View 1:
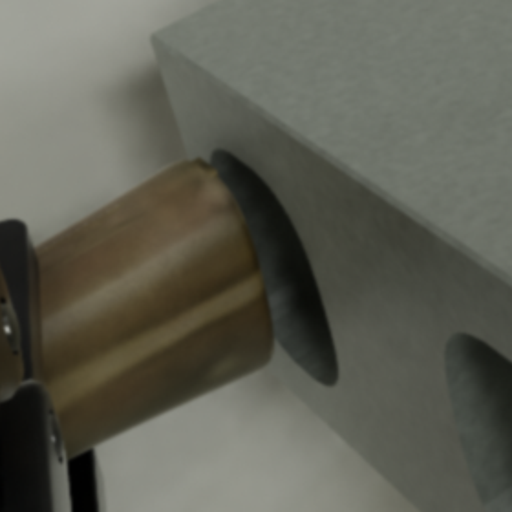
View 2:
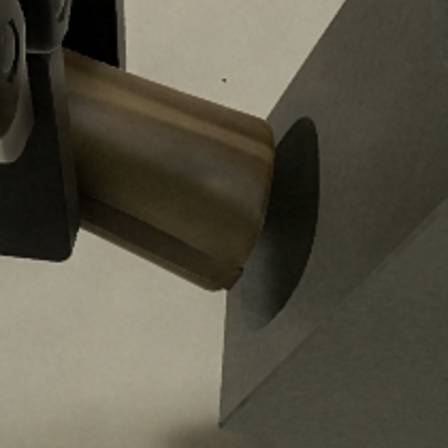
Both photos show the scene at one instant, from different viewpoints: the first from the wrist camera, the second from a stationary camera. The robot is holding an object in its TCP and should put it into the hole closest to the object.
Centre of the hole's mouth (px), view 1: [273, 270]
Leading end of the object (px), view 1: [233, 259]
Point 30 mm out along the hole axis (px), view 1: [85, 382]
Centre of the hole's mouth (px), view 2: [277, 222]
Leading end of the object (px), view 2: [248, 209]
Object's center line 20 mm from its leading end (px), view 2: [138, 163]
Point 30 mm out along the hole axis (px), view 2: [105, 163]
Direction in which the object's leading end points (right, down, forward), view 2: [0.92, 0.35, 0.18]
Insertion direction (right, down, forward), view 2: [0.93, 0.29, 0.21]
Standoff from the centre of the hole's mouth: 4.3 mm
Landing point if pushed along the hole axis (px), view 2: [270, 217]
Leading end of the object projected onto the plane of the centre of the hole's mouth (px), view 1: [259, 245]
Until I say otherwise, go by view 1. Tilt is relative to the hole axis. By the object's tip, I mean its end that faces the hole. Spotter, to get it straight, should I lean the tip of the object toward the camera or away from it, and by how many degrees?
Toward the camera, 3°
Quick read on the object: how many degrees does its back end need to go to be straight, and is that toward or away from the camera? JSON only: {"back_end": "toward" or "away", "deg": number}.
{"back_end": "away", "deg": 3}
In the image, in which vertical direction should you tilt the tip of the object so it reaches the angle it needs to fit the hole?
Up
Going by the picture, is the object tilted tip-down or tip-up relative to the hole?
tip-down
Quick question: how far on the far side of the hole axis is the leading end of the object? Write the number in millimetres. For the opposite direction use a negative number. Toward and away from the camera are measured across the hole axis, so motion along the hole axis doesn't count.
0.1
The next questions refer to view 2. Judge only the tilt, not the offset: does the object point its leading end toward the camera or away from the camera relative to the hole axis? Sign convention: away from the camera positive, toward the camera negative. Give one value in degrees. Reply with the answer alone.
-2
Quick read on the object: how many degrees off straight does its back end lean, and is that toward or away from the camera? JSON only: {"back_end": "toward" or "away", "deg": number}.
{"back_end": "away", "deg": 2}
